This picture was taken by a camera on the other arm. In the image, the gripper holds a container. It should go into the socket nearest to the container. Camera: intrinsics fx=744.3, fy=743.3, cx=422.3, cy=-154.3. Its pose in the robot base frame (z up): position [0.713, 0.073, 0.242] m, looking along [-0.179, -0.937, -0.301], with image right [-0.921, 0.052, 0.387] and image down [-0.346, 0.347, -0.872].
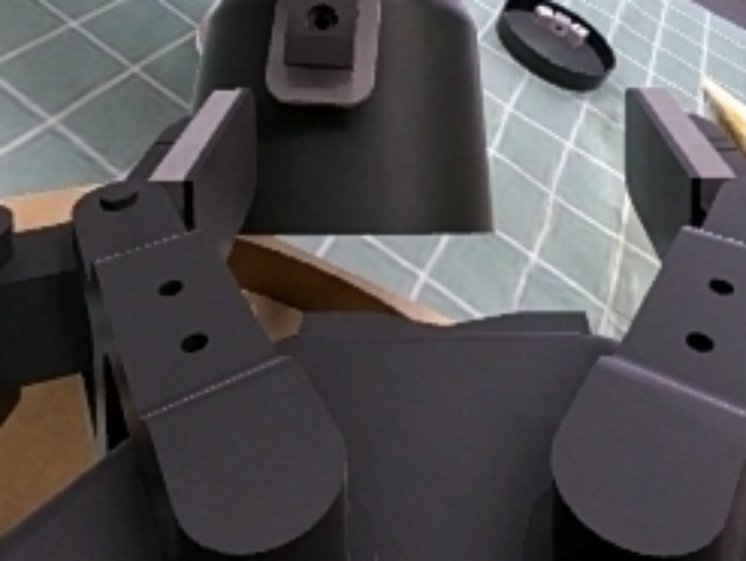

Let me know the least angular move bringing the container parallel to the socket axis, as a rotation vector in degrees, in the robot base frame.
[-12, -15, -12]
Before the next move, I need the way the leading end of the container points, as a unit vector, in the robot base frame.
[-0.23, 0.73, -0.64]
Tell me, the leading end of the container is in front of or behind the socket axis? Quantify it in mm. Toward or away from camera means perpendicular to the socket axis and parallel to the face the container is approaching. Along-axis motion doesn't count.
Unclear from this view: probably between 6.0 mm in front and 6.0 mm behind. A closer look or another angle would help.
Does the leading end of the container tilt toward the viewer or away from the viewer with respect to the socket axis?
toward
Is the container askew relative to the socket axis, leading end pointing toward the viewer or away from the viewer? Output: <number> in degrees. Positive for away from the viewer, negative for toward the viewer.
-7
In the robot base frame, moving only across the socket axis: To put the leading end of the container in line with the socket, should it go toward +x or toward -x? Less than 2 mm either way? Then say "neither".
neither
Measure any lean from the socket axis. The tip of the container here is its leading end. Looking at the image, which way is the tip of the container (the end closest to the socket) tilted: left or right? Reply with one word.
right
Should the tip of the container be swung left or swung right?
It should be swung left.
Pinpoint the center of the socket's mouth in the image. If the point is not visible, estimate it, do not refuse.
x=309, y=301
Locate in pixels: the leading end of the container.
x=334, y=233
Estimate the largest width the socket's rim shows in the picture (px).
344
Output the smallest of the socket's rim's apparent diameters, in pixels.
88
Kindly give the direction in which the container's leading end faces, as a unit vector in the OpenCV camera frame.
[0.00, 0.89, -0.45]
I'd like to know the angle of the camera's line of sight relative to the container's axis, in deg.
89
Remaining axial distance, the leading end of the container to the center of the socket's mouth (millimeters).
15.2 mm
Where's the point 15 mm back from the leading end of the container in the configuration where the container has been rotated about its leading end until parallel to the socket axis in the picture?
x=359, y=170
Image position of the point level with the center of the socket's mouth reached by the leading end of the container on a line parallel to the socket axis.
x=307, y=301
